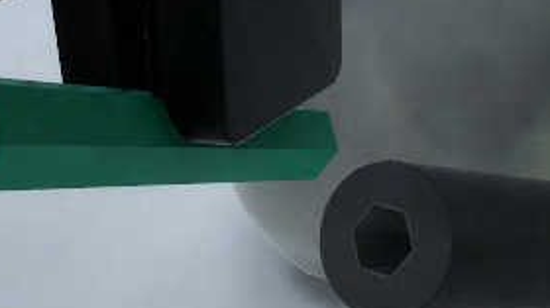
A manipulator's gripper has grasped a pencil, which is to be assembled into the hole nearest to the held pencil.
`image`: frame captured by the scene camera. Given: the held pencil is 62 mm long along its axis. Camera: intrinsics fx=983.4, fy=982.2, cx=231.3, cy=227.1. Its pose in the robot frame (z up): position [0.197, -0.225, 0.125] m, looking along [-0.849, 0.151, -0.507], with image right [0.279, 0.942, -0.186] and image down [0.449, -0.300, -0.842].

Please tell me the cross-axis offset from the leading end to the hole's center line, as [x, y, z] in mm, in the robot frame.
[2.6, -4.8, -9.1]
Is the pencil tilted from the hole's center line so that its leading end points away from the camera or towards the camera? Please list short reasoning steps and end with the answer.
If it were straight, the pencil would be seen about 39° from end-on
It's seen about 29° from end-on
Its rear end leans 39 - 29 = 10° towards the camera, so its leading end points away from the camera
Answer: Away
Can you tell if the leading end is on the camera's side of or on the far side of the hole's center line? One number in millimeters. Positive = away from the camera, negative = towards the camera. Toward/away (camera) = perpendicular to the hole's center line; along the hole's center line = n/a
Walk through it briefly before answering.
Leading end at (306, 141), hole at (381, 240)
Gap along the axis ≈ 18.1 mm
Pushed straight in, it lands at (401, 155)
Its miss has a component of 11.9 px towards the camera
Scale that way ≈ 6.91 px/mm
Offset = 11.9 / 6.91 = 1.7 mm
Answer: -1.7
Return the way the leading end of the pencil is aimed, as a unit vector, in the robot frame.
[-0.58, 0.66, -0.48]
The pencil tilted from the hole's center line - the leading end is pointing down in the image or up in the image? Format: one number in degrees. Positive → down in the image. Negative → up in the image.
-4
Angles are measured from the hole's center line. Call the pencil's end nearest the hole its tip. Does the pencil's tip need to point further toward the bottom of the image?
Yes
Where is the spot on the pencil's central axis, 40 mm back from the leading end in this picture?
(40, 134)
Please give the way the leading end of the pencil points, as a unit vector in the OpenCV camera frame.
[0.55, -0.06, 0.83]
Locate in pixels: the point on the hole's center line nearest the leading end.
(286, 237)
